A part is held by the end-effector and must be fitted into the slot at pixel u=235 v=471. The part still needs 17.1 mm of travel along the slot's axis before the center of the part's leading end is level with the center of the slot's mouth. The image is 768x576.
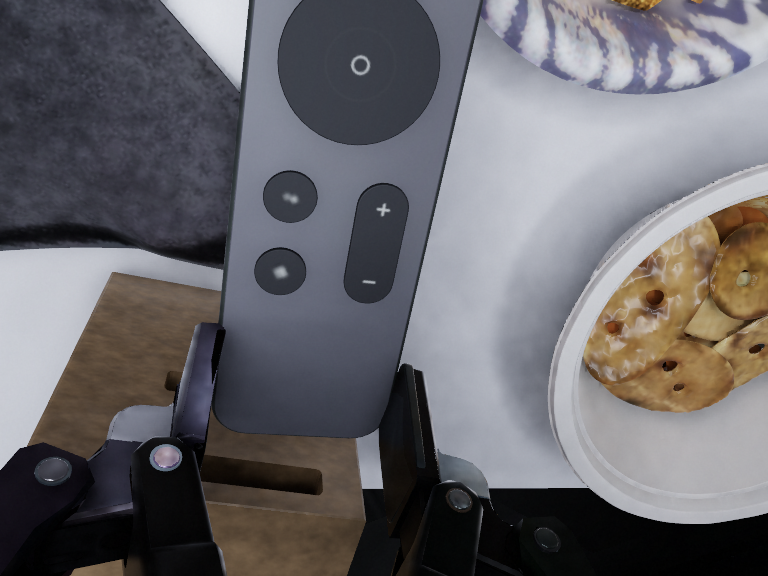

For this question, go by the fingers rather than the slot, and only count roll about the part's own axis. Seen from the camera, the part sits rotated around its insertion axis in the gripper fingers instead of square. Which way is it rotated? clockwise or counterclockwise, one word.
counterclockwise
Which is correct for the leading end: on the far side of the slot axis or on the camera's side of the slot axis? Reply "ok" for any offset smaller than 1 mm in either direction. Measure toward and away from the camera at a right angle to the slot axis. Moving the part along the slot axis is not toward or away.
far side
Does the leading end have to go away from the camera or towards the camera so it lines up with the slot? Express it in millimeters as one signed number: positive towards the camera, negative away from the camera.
2.2
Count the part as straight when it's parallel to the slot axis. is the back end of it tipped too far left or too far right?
left
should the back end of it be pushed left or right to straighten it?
right
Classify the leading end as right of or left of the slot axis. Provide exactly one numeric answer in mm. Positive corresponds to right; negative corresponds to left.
13.0
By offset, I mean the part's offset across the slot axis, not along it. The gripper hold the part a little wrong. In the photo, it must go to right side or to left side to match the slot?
Left side
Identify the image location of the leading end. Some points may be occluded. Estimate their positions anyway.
[295, 429]
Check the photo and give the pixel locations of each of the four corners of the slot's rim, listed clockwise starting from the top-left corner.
[147, 447], [321, 469], [323, 496], [140, 474]
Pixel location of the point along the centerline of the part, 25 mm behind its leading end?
[308, 352]
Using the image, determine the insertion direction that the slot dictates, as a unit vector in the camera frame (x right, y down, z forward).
[-0.27, 0.86, 0.43]
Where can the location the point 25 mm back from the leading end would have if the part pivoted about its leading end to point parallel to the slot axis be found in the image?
[316, 354]
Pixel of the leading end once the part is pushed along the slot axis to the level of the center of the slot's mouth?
[282, 476]
